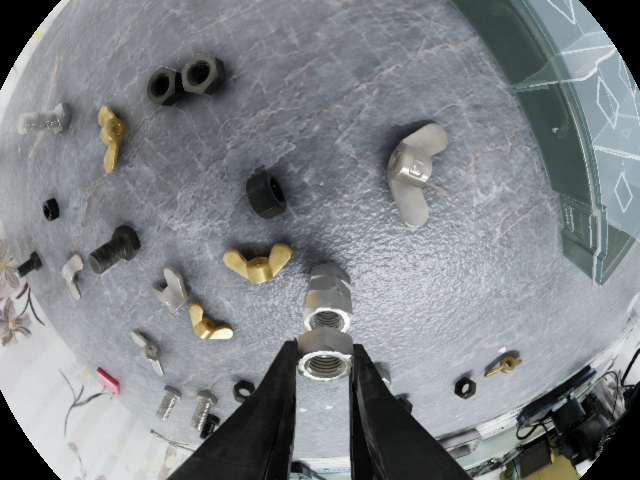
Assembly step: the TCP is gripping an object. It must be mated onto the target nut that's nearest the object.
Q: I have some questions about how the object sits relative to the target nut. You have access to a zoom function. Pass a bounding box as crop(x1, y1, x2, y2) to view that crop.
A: crop(290, 270, 400, 380)
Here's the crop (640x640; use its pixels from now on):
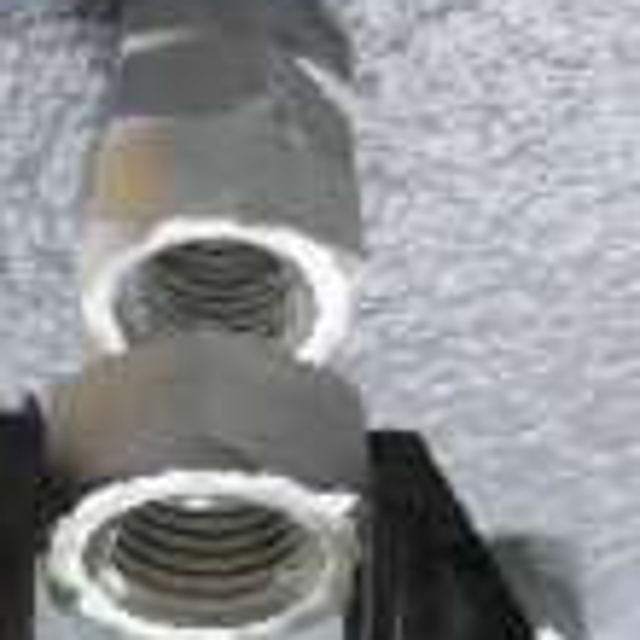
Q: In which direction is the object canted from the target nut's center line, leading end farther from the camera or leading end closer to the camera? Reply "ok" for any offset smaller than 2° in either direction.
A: ok
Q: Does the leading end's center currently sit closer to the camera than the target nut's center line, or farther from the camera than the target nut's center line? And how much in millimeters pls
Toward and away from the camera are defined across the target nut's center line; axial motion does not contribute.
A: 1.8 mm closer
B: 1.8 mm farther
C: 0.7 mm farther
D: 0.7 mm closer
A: B
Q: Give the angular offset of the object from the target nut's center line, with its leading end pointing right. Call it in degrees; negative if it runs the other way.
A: -1
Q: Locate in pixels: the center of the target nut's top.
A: [213, 313]
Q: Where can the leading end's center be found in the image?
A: [205, 436]
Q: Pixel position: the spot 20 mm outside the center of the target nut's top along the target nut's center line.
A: [206, 495]
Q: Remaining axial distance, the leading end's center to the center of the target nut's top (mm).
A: 12.4 mm
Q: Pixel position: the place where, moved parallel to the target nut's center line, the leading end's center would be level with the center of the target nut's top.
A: [209, 328]
